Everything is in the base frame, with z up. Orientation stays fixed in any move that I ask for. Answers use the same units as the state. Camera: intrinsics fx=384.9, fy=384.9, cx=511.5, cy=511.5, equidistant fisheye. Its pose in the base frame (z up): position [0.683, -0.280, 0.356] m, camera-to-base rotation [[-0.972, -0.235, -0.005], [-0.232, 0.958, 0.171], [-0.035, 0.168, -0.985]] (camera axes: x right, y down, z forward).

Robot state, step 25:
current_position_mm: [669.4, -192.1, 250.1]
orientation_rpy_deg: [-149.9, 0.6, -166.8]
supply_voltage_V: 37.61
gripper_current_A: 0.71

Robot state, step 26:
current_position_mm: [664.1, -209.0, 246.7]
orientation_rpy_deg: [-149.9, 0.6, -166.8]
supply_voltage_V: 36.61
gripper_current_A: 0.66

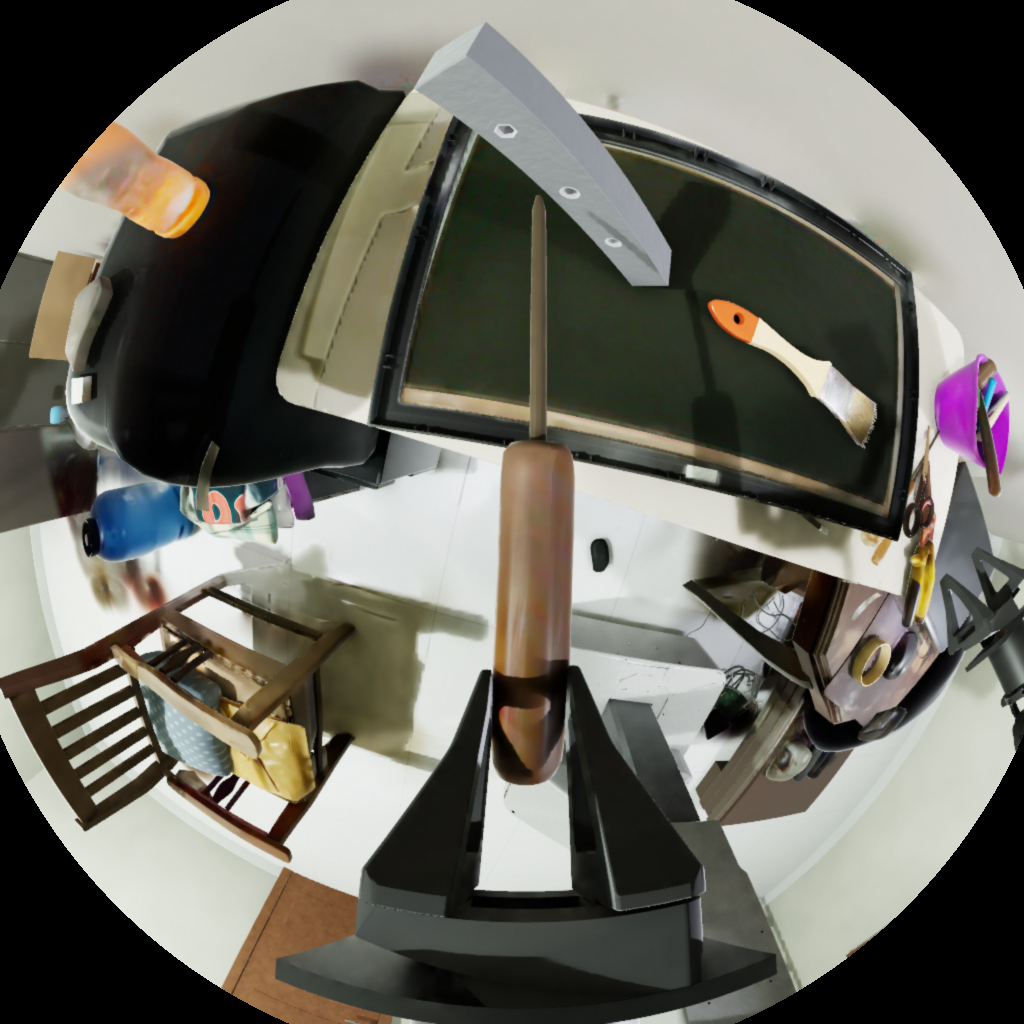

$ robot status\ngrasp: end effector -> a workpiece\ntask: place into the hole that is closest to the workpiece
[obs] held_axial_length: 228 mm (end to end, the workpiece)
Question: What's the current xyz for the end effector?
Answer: [664.1, -209.0, 246.7]

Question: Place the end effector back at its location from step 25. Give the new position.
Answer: [669.4, -192.1, 250.1]
